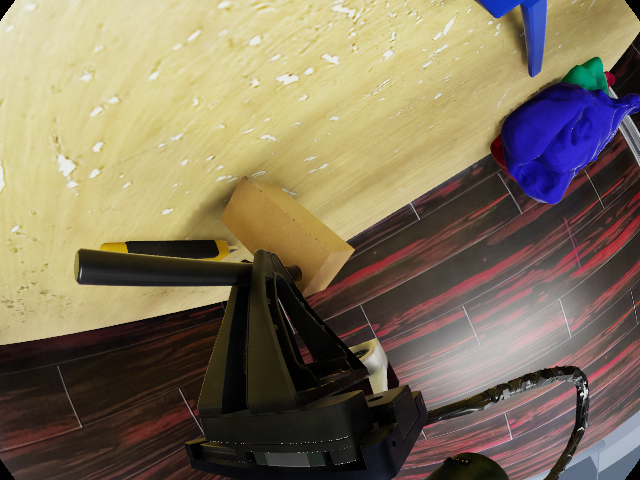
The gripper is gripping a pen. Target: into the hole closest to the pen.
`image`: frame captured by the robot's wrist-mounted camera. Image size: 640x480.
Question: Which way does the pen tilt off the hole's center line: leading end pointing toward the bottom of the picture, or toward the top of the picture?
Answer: Down

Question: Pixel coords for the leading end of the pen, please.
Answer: [291, 274]

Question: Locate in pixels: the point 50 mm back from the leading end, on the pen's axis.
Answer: [231, 273]

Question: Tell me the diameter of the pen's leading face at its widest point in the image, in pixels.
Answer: 18 px

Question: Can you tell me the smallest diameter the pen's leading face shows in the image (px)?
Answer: 15 px

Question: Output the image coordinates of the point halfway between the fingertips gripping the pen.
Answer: [257, 260]

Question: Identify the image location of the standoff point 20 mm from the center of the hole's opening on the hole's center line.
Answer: [274, 278]

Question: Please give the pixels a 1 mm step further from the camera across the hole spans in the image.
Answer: 1.4

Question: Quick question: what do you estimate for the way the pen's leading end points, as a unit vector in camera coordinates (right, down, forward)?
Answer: [0.46, 0.11, 0.88]

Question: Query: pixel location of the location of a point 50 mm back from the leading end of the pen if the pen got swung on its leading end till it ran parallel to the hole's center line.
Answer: [233, 287]

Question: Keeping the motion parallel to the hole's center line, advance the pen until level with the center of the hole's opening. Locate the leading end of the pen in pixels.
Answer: [294, 273]
